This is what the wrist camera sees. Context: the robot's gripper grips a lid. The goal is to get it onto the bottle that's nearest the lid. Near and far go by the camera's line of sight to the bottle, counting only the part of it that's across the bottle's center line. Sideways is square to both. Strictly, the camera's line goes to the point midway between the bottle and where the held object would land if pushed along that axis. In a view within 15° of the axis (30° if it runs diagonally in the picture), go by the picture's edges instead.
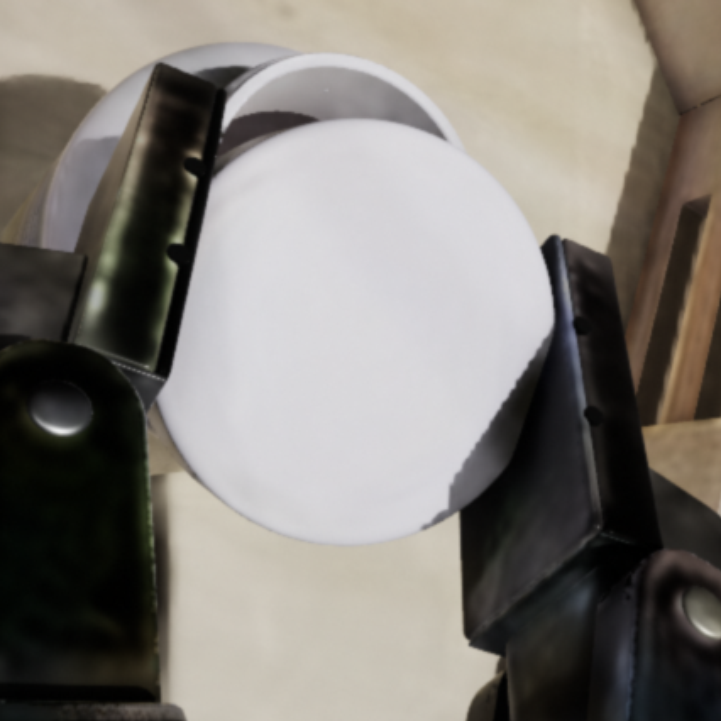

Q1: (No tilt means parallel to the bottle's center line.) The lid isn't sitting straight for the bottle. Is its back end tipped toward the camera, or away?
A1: Toward
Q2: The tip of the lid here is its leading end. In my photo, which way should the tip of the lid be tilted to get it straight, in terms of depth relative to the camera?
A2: Toward the camera
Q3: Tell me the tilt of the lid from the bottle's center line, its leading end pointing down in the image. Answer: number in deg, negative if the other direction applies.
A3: -8
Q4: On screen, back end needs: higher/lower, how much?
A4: Higher, 8°
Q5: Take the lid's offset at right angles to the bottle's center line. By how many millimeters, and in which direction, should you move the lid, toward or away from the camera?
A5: 12.2 mm away from the camera
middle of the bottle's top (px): (348,198)
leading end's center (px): (328,324)
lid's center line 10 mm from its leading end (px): (359,330)
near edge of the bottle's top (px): (213,260)
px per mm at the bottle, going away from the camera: 7.9
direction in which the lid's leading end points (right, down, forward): [-0.31, 0.01, 0.95]
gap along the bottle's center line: 7.3 mm
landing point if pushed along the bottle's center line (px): (301,334)
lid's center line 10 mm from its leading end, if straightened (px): (371,308)
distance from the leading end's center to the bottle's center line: 16.5 mm
